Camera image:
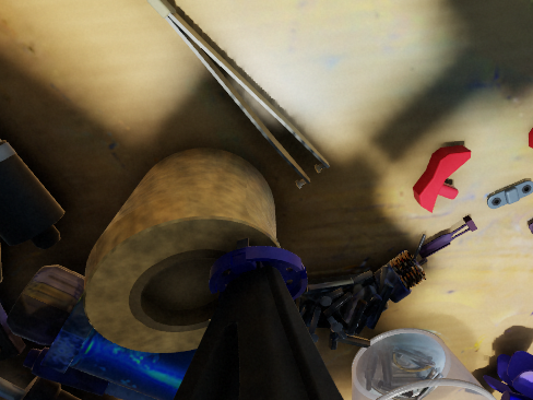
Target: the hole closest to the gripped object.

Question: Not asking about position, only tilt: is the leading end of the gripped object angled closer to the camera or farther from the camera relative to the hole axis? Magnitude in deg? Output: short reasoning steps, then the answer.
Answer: Leading end at [258, 259]
10 mm back along its center line: [258, 290]
If it were straight, that would be at [268, 285]
The difference has a component of 2.8 px farther from the camera
At about 2.28 px/mm, that's 2.8 / 2.28 = 1.2 mm
Its rear end leans asin(1.2 / 10) = 7° that way, so its leading end points closer to the camera
=> 7 degrees closer
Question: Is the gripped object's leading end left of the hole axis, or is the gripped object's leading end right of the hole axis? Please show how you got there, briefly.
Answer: Leading end at [258, 259], hole at [193, 293]
Gap along the axis ≈ 1.6 mm
Pushed straight in, it lands at [256, 255]
Its miss has a component of 71.0 px right
Scale that way ≈ 3.45 px/mm
Offset = 71.0 / 3.45 = 20.6 mm
=> right
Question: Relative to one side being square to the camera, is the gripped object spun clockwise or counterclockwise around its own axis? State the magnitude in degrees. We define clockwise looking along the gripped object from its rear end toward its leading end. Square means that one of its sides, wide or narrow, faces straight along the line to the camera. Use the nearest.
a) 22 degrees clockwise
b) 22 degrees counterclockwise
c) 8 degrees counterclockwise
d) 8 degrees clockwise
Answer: b
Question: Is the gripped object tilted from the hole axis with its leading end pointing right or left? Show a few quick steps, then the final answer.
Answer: Leading end at [258, 259]
10 mm back along its center line: [258, 290]
If it were straight, that would be at [268, 285]
The difference has a component of 9.7 px left
At about 3.67 px/mm, that's 9.7 / 3.67 = 2.6 mm
Its rear end leans asin(2.6 / 10) = 15° that way, so its leading end points right
=> right
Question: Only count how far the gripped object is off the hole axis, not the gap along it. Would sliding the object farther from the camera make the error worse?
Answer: No
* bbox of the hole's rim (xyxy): [140, 257, 242, 325]
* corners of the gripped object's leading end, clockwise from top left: [236, 240], [248, 237], [277, 276], [266, 278]
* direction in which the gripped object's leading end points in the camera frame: [-0.07, -0.72, 0.69]
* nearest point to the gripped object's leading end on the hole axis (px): [194, 298]
